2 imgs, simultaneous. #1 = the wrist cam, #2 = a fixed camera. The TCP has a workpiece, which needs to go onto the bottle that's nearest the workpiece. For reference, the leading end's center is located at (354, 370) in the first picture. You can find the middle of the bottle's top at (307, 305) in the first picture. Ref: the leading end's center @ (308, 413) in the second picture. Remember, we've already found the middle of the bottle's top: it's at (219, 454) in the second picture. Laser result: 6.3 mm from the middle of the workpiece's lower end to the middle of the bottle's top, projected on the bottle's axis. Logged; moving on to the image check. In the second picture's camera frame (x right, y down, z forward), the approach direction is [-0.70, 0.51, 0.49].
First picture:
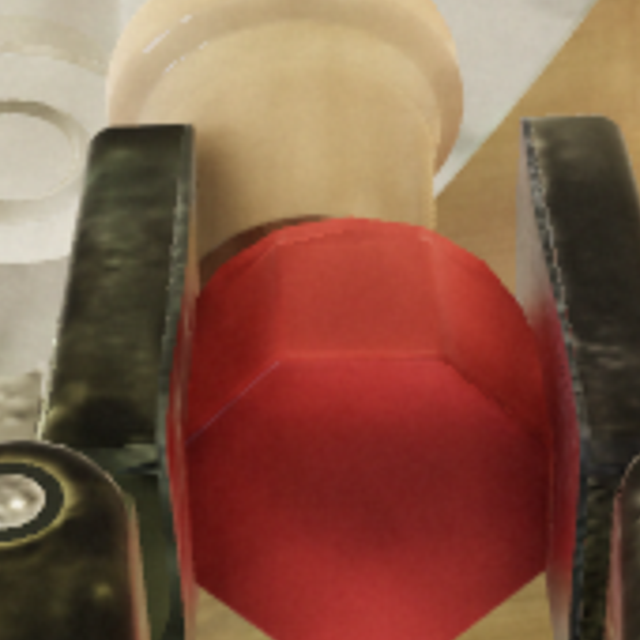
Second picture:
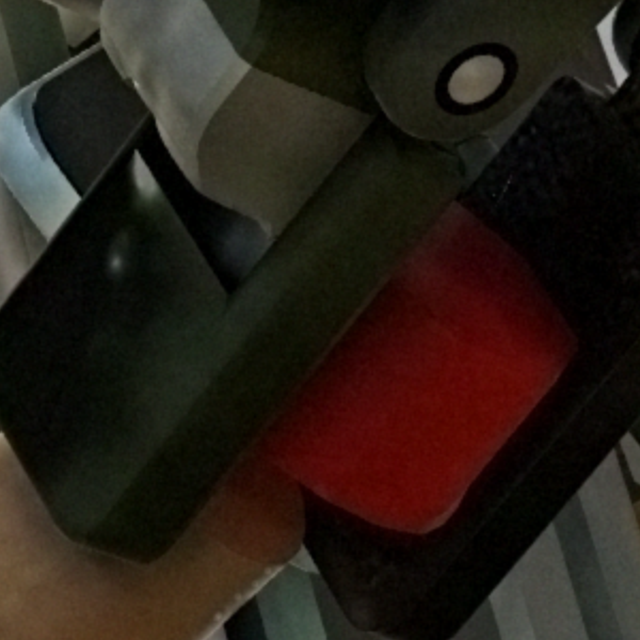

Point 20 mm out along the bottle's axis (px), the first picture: (334, 547)
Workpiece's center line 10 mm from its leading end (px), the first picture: (359, 463)
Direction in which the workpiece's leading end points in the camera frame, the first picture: [0.01, -0.51, 0.86]
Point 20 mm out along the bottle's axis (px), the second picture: (430, 300)
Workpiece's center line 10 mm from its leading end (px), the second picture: (395, 306)
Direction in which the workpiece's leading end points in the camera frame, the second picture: [-0.58, 0.72, 0.38]
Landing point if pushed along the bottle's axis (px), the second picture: (242, 461)
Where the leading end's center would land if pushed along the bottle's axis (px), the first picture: (345, 299)
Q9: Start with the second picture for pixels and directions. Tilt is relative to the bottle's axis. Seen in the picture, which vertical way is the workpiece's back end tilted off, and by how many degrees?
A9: Up, 14°
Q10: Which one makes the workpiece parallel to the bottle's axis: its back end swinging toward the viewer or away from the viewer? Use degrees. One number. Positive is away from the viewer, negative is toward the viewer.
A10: -7
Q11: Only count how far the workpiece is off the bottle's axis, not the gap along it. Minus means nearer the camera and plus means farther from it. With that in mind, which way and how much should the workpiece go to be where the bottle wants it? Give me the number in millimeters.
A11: -2.3 mm
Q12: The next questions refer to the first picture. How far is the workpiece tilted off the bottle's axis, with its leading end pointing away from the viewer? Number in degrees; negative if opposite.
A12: 15
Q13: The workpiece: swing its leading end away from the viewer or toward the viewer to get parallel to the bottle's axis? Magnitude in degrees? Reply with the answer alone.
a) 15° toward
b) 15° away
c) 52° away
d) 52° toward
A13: a
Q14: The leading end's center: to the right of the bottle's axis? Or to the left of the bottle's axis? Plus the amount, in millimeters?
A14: 2.6 mm right
